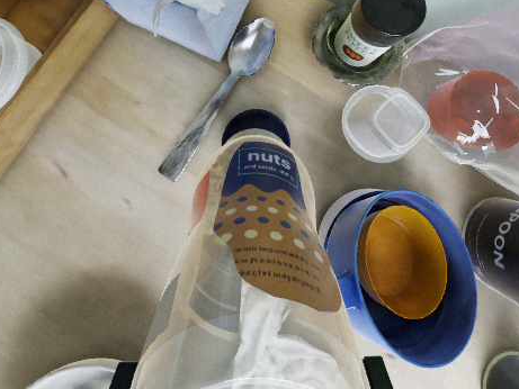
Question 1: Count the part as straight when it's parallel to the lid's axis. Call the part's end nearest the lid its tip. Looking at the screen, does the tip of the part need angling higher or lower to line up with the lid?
Lower

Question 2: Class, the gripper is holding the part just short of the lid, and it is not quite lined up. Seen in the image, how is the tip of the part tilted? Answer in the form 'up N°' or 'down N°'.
up 22°

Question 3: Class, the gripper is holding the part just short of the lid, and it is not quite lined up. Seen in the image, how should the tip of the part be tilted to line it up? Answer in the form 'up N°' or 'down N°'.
down 22°

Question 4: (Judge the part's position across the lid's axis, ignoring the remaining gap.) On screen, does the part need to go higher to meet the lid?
Yes

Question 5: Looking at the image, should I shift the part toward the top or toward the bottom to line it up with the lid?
Shift it toward the top of the image.
